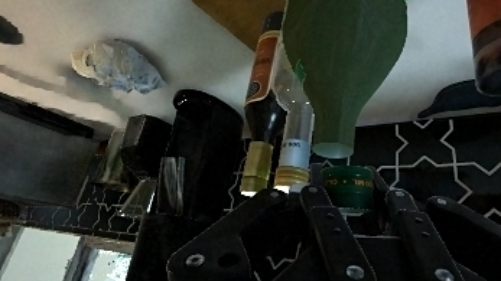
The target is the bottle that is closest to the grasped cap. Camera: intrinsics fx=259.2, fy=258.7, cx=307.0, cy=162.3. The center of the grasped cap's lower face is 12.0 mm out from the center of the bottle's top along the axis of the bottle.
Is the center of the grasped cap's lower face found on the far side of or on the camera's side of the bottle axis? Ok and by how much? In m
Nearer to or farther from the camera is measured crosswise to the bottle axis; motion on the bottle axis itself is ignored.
Hard to tell from this view: probably between 0.006 m to the camera's side and 0.004 m to the far side. A closer look or another angle would help.

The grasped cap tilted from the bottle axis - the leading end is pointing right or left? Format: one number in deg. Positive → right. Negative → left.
-4

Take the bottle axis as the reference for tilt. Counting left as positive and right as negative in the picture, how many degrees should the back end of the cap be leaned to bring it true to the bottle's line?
4°

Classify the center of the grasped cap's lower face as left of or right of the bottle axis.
Right

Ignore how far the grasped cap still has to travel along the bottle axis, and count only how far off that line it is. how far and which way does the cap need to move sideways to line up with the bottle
9 mm left

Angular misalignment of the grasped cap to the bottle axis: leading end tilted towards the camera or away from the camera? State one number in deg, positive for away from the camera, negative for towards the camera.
-4
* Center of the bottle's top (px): x=332, y=150
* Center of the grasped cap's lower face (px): x=346, y=171
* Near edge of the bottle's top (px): x=332, y=142
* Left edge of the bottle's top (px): x=311, y=149
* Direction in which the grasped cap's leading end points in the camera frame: [0.04, -0.96, 0.26]
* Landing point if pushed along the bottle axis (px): x=347, y=152
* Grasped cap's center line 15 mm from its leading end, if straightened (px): x=344, y=196
